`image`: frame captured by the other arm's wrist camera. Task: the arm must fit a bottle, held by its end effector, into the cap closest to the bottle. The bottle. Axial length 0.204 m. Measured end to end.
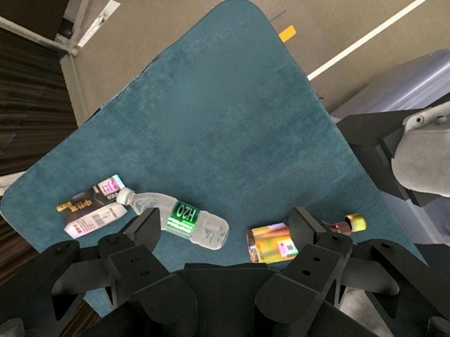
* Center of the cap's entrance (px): [348, 223]
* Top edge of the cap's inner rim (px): [345, 216]
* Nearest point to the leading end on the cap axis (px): [346, 224]
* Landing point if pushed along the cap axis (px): [349, 227]
